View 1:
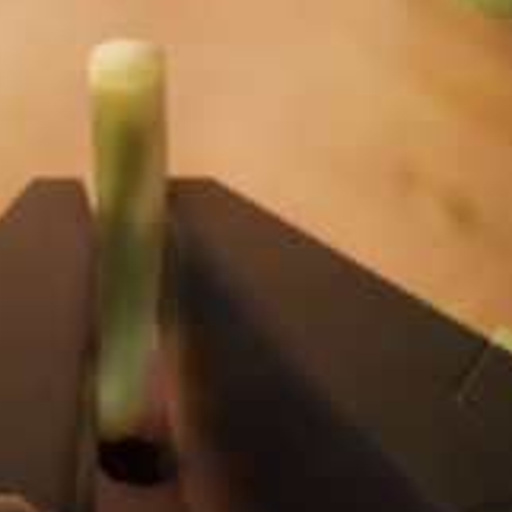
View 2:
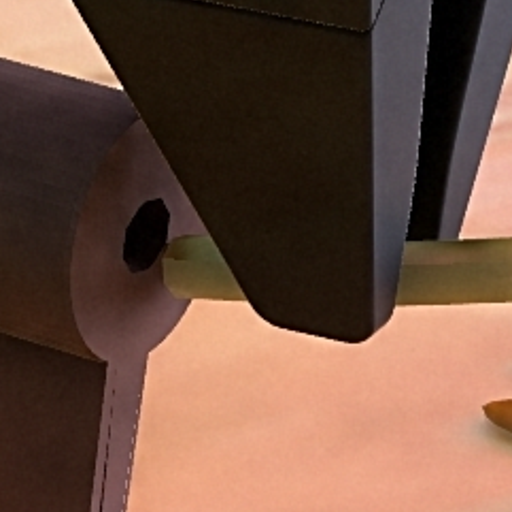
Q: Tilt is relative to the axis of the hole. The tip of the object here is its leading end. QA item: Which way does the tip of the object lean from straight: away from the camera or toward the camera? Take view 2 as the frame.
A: The tip leans 3.8° away from the camera.

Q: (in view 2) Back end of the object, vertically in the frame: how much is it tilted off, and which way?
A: 12.9°, up

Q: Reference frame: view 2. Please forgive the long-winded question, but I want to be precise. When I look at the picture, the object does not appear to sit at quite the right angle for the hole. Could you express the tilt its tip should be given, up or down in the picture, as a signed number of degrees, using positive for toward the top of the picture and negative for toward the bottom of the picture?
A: +12.9°

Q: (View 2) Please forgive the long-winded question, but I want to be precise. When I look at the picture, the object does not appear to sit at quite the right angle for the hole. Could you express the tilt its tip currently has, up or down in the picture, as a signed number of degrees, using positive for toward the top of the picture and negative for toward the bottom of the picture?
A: -12.9°

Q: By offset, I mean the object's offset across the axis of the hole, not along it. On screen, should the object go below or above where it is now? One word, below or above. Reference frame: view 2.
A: above

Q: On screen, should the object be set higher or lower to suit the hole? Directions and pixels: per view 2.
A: higher

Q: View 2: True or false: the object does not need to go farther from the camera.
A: True

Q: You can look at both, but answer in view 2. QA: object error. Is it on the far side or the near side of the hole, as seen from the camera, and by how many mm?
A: Far side, 3.6 mm
